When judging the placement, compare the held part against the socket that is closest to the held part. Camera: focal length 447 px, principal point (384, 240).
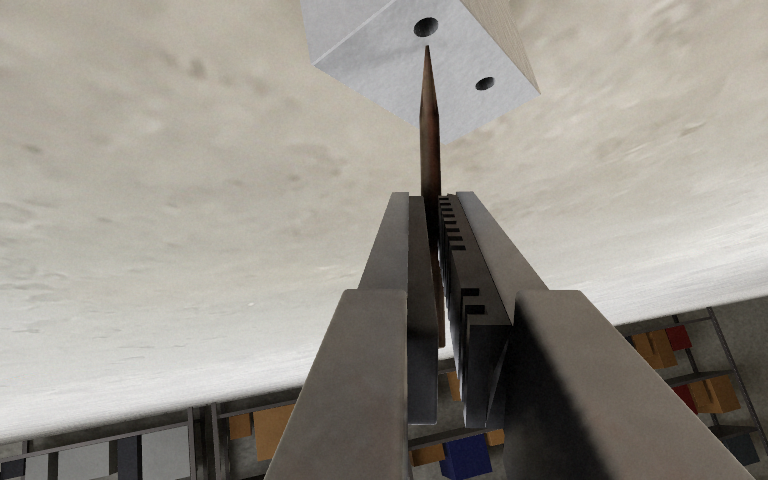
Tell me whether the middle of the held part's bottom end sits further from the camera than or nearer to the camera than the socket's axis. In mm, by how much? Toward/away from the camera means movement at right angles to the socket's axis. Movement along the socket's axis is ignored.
5.0 mm further

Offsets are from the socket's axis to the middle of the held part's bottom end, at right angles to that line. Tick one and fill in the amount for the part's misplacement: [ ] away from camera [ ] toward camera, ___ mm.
Away from camera, 5.0 mm

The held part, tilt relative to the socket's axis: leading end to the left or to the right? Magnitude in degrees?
12.9° right

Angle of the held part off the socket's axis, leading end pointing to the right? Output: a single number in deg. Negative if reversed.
+12.9

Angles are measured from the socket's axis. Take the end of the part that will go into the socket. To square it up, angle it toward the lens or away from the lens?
Away from the lens
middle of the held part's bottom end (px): (427, 46)
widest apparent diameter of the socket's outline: 27 px
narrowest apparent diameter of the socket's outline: 18 px
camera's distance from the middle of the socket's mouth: 10.4 cm
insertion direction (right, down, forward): [-0.19, -0.93, 0.30]
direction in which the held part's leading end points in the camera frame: [-0.02, -1.00, 0.08]
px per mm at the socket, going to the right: 4.9

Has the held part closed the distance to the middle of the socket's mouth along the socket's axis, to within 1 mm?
yes
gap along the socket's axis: 0.4 mm
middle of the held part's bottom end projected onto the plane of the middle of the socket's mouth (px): (426, 44)
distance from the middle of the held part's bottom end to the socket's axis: 5.1 mm
